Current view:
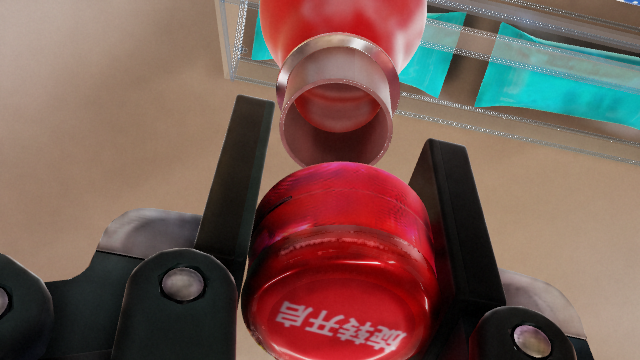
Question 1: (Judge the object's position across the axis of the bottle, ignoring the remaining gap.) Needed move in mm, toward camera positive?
-0.7 mm

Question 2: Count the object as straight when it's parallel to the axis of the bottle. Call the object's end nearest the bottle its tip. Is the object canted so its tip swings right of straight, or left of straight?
Left

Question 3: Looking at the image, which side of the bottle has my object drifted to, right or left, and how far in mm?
Right, 1.8 mm

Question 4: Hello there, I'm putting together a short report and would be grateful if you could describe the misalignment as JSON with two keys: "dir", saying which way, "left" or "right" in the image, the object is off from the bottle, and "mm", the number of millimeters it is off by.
{"dir": "right", "mm": 1.8}

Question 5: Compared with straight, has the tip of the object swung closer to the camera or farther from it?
closer

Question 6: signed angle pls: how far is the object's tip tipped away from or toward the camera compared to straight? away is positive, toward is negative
-5.0°
